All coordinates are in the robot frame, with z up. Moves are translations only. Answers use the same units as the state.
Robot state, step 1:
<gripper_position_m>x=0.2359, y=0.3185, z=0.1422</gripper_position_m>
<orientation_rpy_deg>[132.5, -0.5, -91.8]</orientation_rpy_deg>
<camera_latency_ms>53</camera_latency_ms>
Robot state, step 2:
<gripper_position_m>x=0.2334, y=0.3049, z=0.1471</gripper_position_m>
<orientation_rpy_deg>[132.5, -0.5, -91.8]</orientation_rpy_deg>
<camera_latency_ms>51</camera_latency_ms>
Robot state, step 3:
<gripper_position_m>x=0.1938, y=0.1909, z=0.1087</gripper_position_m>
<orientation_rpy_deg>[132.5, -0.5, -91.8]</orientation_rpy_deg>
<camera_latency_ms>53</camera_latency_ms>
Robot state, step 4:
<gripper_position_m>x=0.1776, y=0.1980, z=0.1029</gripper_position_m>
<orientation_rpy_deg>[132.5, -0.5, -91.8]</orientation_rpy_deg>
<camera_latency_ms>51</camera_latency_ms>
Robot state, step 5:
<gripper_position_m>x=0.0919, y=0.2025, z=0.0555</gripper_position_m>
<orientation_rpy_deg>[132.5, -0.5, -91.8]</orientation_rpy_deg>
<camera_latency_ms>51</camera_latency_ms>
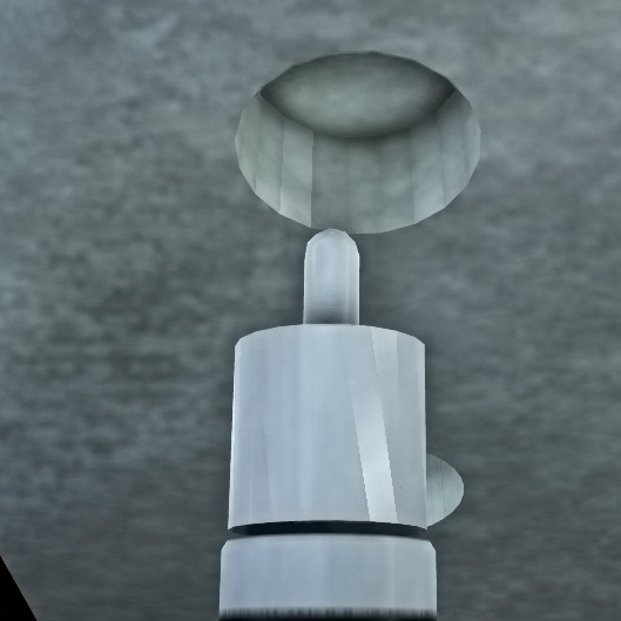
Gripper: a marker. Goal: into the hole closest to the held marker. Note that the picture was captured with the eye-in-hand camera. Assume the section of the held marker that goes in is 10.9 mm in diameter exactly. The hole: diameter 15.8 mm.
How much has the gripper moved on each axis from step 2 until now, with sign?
x=-0.1415, y=-0.1024, z=-0.0916

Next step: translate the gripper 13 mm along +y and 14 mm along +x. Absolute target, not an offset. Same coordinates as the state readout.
x=0.1059, y=0.2155, z=0.0555
